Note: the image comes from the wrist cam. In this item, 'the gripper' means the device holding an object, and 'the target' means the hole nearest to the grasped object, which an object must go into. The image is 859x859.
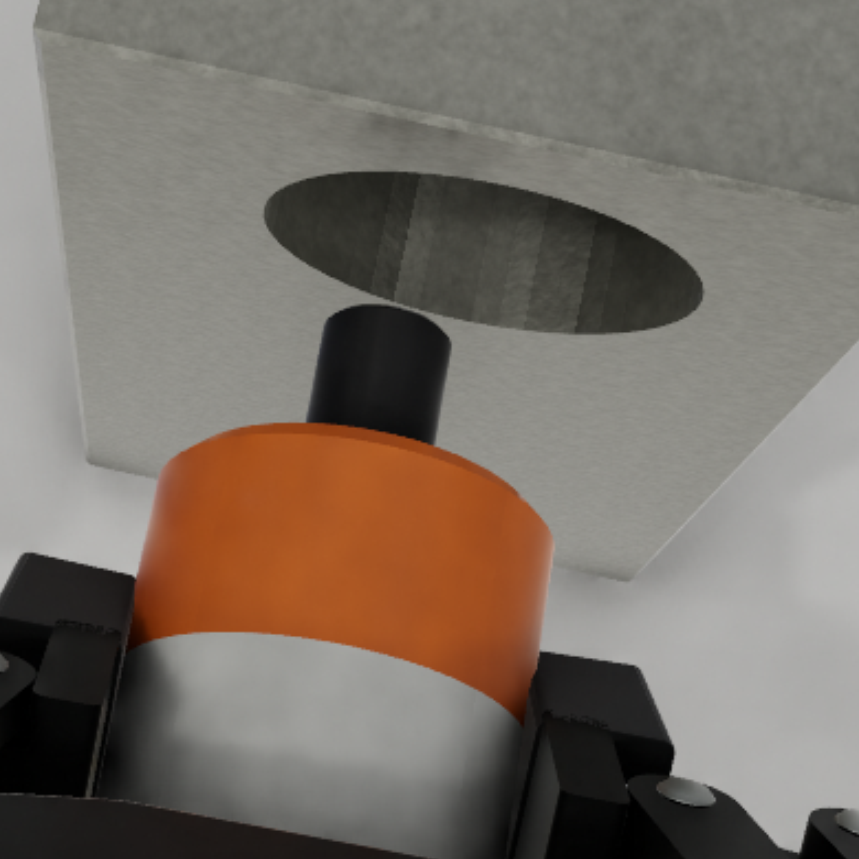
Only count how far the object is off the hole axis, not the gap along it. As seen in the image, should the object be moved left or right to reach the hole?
Right

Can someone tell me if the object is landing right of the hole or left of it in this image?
It's landing left of it.

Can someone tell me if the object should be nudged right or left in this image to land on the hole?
It should be nudged right.

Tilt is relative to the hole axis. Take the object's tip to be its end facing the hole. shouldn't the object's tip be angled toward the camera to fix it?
yes

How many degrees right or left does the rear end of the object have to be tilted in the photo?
2° left.

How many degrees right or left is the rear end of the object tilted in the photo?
2° right.

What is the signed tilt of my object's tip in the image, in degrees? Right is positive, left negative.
-2°

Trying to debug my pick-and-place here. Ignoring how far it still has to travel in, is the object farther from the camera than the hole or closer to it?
Closer

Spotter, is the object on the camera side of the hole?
Yes

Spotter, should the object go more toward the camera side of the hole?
No
